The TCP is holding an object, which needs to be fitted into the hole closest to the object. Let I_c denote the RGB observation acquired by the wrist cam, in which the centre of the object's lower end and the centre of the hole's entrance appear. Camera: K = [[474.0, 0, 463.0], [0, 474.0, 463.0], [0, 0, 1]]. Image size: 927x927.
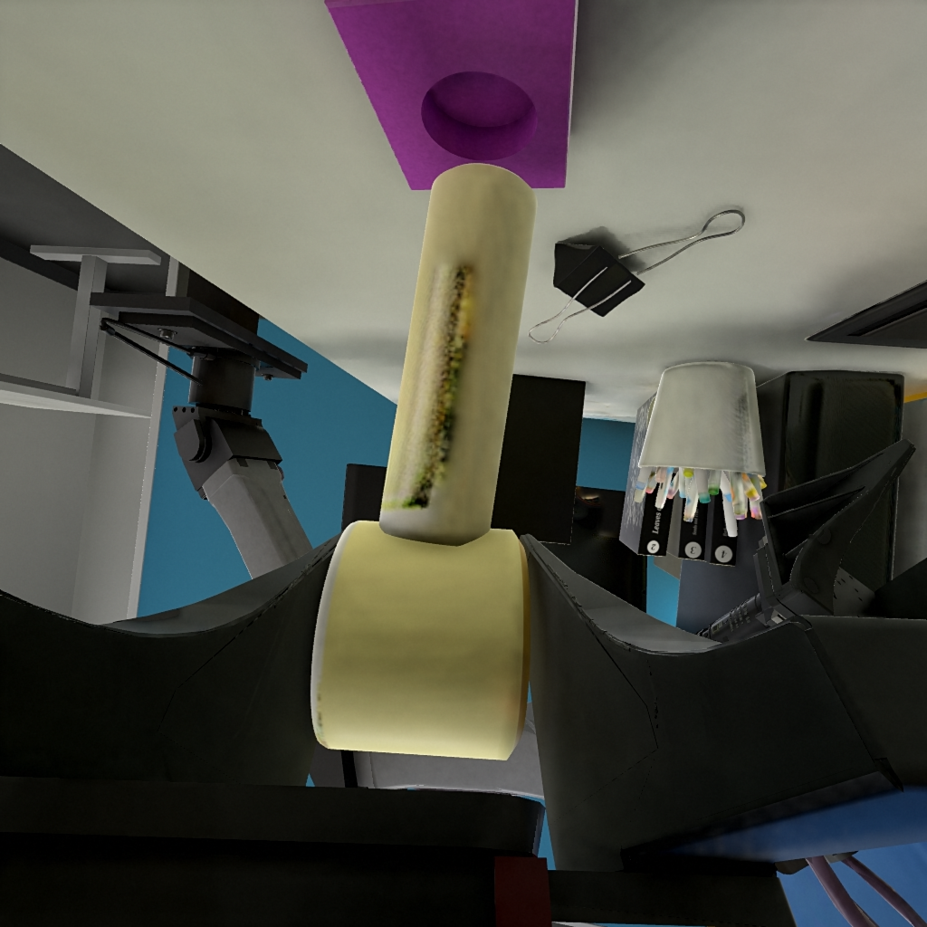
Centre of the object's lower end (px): (482, 192)
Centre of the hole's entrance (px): (478, 121)
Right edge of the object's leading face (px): (532, 198)
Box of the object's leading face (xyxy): [433, 158, 532, 220]
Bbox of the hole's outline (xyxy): [421, 71, 537, 160]
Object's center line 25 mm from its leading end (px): (474, 277)
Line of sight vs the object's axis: 58.4°
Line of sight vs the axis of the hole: 52.3°
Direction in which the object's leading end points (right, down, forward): [0.10, -0.99, 0.03]
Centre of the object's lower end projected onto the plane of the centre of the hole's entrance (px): (490, 111)
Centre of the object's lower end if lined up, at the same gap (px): (471, 200)
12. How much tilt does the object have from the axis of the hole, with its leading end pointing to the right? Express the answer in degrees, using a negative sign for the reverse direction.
0.3
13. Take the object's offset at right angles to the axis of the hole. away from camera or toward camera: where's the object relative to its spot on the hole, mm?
toward camera, 4.5 mm
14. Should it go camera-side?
No.
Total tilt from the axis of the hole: 0.4°
